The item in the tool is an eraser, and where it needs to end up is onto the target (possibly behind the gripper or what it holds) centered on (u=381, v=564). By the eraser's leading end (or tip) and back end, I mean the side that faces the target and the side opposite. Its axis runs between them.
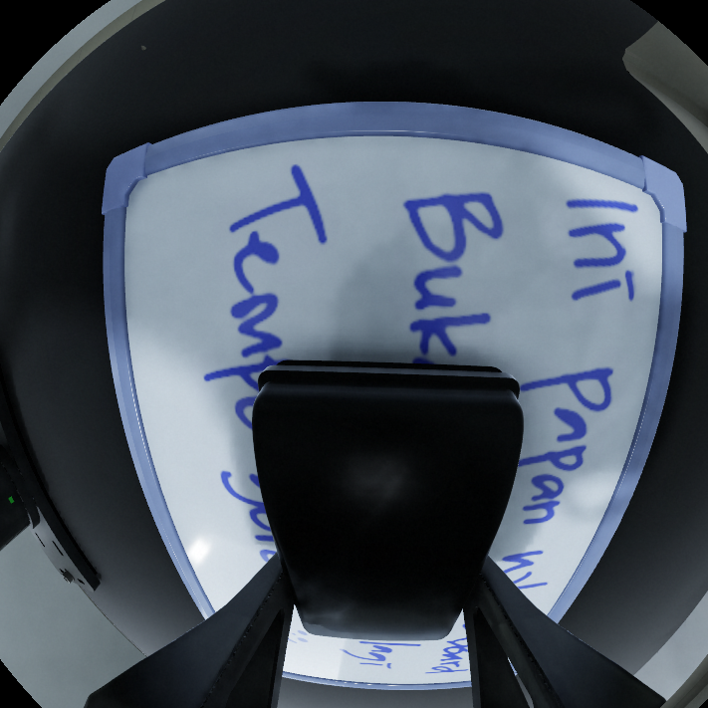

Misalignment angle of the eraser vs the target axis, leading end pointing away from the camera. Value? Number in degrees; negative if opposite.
-6

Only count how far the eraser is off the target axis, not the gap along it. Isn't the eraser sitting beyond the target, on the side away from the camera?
No

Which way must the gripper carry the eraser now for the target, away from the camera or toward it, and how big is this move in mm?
Away from the camera, 24.3 mm.

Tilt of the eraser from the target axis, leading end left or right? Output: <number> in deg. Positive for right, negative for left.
-1
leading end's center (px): [382, 532]
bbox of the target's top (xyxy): [129, 176, 665, 677]
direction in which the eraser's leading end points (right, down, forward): [0.05, -0.39, 0.92]
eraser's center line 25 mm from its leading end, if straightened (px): [377, 597]
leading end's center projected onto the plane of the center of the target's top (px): [383, 517]
